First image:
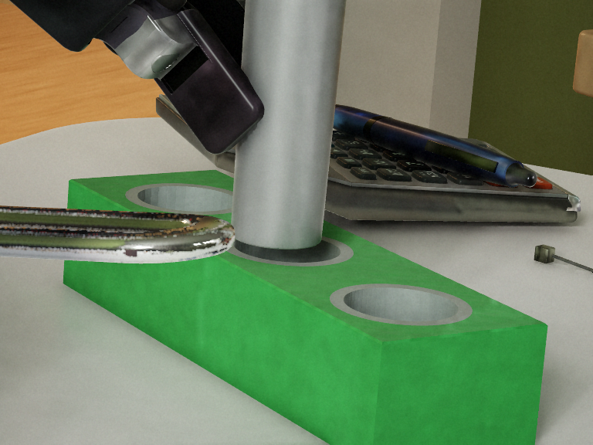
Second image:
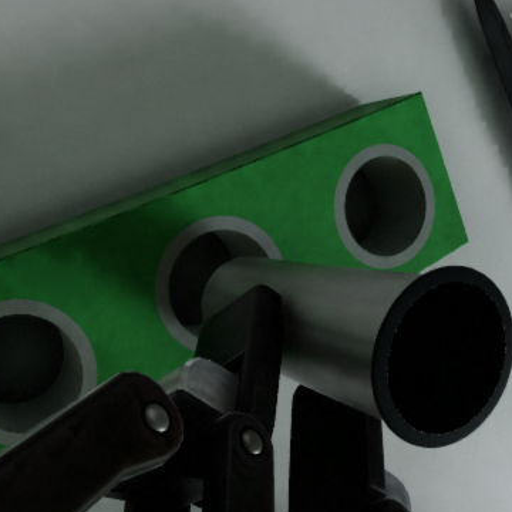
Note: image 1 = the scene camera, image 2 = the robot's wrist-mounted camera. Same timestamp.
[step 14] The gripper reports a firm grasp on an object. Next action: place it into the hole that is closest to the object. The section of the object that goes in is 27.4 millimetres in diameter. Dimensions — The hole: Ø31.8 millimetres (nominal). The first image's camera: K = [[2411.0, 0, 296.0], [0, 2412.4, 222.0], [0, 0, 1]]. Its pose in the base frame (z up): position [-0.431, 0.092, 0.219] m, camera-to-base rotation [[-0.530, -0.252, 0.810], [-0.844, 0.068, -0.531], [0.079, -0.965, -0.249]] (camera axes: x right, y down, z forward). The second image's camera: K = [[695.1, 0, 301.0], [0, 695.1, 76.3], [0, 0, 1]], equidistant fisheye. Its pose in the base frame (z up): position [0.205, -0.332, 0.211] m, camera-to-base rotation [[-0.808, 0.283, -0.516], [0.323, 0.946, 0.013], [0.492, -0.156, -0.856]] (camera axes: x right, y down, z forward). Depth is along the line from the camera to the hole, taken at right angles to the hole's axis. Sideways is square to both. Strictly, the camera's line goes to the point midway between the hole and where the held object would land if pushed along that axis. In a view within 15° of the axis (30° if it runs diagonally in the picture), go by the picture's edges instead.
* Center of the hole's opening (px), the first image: [287, 247]
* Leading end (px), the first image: [275, 237]
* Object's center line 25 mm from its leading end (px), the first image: [282, 154]
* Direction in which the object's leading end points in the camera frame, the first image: [-0.08, 0.96, 0.25]
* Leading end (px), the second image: [246, 304]
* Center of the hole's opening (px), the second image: [223, 286]
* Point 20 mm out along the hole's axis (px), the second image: [255, 295]
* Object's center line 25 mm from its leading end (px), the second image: [290, 317]
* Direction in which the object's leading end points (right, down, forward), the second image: [-0.50, 0.16, 0.85]
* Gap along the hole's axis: 4 mm
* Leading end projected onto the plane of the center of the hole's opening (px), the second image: [239, 302]
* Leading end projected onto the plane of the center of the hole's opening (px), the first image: [274, 251]
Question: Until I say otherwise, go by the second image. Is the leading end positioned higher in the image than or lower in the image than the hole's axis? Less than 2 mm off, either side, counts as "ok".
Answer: Lower
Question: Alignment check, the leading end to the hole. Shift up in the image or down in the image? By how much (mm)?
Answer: 3 mm up
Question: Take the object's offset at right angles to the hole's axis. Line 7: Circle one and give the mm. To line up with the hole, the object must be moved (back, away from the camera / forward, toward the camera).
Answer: Forward, toward the camera, 6 mm
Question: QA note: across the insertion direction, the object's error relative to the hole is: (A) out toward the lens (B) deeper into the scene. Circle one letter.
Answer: B
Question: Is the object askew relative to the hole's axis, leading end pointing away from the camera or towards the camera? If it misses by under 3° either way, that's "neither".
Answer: neither
